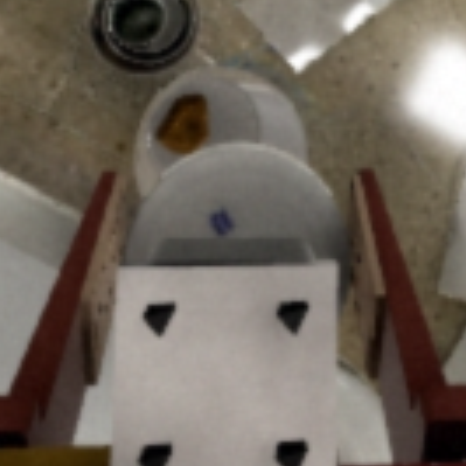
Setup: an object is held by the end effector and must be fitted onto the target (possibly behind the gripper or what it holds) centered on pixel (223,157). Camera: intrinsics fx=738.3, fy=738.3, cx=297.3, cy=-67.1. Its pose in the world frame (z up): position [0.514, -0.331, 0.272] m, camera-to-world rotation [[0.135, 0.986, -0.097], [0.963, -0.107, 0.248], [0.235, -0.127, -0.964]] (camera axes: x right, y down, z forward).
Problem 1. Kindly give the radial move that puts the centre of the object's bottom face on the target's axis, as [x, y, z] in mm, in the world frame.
[-18.4, 2.8, 0.0]
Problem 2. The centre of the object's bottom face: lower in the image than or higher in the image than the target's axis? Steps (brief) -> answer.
Leading end at (238, 255), target at (223, 157)
Gap along the axis ≈ 29.8 mm
Pushed straight on, it lands at (221, 224)
Its miss has a component of 67.5 px down in the image
Scale that way ≈ 3.64 px/mm
Offset = 67.5 / 3.64 = 18.5 mm
Final answer: Lower
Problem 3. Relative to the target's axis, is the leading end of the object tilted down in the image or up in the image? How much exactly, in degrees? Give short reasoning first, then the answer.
Leading end at (238, 255)
10 mm back along its center line: (237, 268)
If it were straight, that would be at (245, 268)
The difference has a component of 0.3 px down in the image
At about 4.54 px/mm, that's 0.3 / 4.54 = 0.1 mm
Its rear end leans asin(0.1 / 10) = 1° that way, so its leading end points up in the image
Final answer: 1 degree up
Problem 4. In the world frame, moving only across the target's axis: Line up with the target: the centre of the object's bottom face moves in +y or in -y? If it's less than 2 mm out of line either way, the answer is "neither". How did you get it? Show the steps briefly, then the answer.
Move right ≈ 0.2 mm, along [0.14, 0.99, 0.00]
Move down in the image ≈ -18.6 mm, along [0.99, -0.14, 0.00]
y: 0.2 × 0.99 + -18.6 × -0.14 = 2.8 mm
Final answer: +y
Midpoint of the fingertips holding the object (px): (238, 212)
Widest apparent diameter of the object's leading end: 233 px
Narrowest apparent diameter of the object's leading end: 220 px
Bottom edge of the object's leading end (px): (237, 373)
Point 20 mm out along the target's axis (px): (234, 169)
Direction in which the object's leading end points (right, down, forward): [-0.06, 0.12, 0.99]
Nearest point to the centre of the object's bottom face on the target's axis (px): (240, 176)
